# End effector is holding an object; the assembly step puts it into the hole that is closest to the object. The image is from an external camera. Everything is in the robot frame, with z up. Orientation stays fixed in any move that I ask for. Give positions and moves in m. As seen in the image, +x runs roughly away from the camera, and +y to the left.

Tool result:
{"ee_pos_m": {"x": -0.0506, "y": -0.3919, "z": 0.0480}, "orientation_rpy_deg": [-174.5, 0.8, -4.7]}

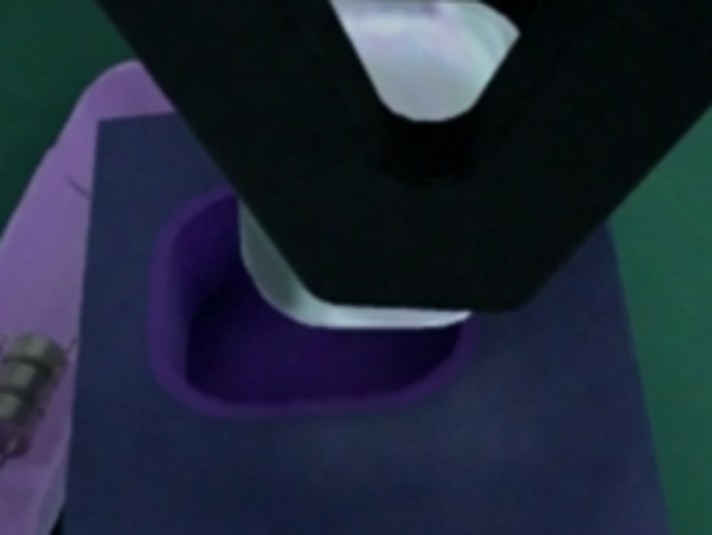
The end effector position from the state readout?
{"x": -0.0506, "y": -0.3919, "z": 0.0480}

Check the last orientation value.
[-174.5, 0.8, -4.7]

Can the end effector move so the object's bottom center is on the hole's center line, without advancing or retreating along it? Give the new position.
{"x": -0.0473, "y": -0.3866, "z": 0.0480}
